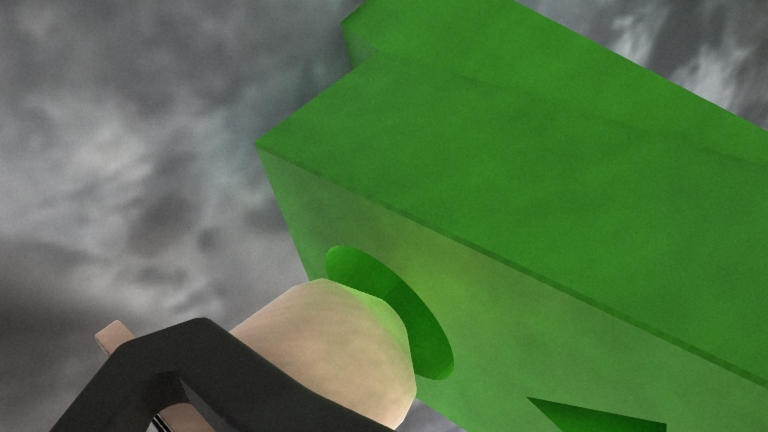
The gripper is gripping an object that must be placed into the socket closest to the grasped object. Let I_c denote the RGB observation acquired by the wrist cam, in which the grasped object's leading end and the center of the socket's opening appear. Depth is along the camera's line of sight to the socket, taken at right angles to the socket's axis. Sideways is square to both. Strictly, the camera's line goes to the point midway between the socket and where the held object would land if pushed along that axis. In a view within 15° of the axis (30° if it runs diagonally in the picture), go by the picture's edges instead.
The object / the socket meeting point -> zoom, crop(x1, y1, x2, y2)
crop(300, 122, 610, 432)
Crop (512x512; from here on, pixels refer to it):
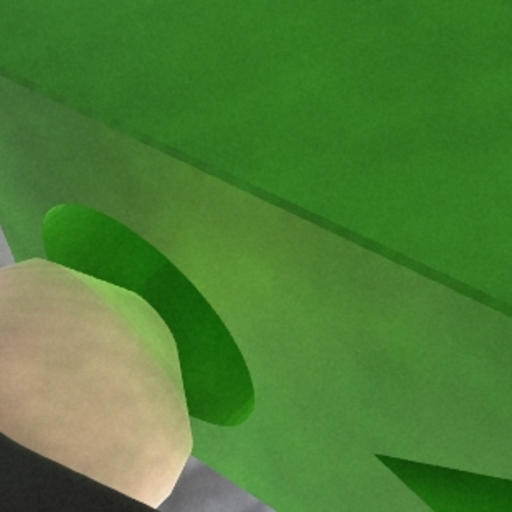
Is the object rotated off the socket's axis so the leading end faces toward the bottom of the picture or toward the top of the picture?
down
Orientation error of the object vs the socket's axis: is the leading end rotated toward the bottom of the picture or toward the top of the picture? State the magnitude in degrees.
down, 4 degrees
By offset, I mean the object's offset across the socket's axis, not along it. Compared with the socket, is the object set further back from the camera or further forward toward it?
Further forward
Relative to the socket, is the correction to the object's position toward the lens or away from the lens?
Away from the lens
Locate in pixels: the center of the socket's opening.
[143, 317]
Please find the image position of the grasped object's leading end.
[147, 323]
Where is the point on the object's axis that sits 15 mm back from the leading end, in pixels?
[45, 409]
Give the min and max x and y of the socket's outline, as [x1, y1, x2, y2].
[41, 203, 253, 426]
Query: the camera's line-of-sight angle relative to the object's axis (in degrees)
71 degrees
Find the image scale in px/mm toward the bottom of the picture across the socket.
8.8
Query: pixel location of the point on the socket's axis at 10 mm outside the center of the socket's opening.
[82, 376]
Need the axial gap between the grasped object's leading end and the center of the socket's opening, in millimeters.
2 mm
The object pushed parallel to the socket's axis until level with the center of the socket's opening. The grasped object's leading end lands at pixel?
[157, 314]
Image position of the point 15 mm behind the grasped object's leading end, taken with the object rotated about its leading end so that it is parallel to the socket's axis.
[52, 415]
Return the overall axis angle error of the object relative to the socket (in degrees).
4 degrees
